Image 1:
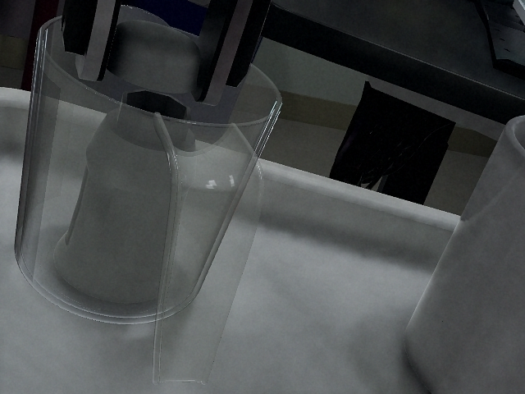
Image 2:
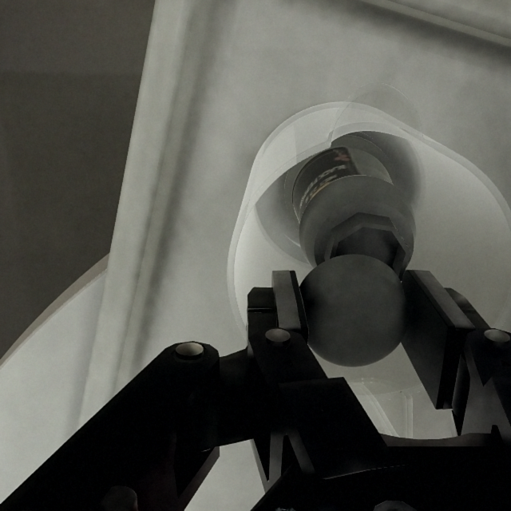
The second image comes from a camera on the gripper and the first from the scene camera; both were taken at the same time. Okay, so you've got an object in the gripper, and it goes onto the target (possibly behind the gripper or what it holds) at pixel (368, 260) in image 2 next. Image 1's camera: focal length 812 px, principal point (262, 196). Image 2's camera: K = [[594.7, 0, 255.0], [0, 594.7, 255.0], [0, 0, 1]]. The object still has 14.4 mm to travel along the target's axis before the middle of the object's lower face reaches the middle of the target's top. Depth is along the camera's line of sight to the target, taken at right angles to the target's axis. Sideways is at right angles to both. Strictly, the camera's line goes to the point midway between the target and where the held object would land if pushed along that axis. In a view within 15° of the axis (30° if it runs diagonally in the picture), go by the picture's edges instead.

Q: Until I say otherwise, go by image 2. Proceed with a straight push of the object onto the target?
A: No. Move the object 9.4 mm to the right and 4.0 mm toward the viewer. Then push it straight on.
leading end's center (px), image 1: (149, 71)
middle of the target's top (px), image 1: (157, 105)
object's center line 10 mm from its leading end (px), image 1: (157, 42)
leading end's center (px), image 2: (349, 305)
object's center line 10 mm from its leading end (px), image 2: (356, 322)
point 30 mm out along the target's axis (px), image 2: (389, 311)
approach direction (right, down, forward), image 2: [0.00, -0.42, 0.91]
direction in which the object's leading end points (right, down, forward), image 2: [-0.03, -0.39, 0.92]
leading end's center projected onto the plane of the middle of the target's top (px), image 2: (342, 281)
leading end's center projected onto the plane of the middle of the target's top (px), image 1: (138, 111)
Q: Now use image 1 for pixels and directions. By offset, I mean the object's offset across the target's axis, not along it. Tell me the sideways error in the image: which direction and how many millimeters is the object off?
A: Left, 5.3 mm
